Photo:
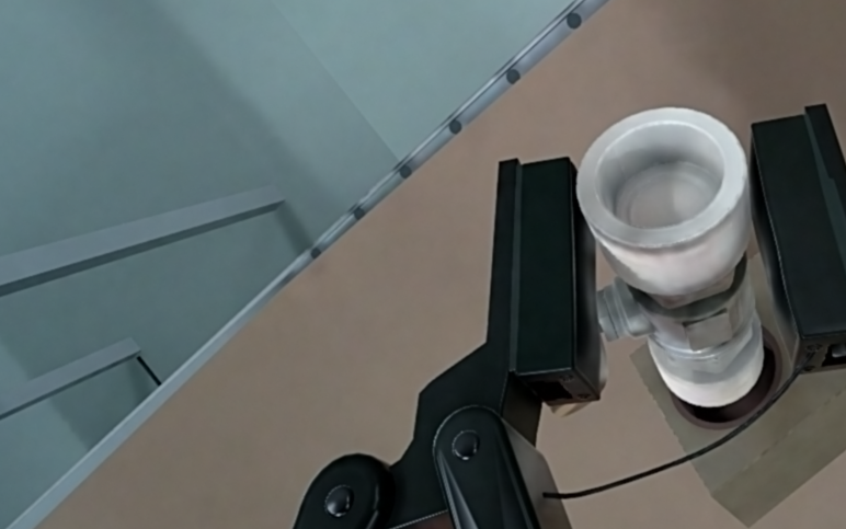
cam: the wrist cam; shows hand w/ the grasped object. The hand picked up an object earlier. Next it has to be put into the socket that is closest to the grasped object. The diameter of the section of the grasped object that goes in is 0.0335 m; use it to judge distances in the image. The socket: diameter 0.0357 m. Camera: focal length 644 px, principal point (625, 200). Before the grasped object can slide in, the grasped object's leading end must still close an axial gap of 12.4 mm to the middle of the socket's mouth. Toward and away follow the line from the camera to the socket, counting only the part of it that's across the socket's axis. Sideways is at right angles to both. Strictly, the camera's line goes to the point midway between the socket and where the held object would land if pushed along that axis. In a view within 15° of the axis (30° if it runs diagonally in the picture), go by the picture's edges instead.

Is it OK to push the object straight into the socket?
Not yet. Swing the object's back end 9 degrees left and 17 degrees away from the camera, pivoting on its leading end. Then slide it straight in.
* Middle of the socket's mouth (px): (723, 370)
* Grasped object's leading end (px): (709, 354)
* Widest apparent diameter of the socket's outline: 108 px
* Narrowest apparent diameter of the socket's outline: 92 px
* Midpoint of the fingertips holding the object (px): (662, 158)
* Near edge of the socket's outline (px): (755, 408)
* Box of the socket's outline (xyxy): [674, 322, 775, 422]
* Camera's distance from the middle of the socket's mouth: 22.4 cm
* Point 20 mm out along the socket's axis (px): (699, 341)
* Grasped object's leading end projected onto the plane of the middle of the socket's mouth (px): (724, 371)
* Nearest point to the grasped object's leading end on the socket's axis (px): (708, 352)
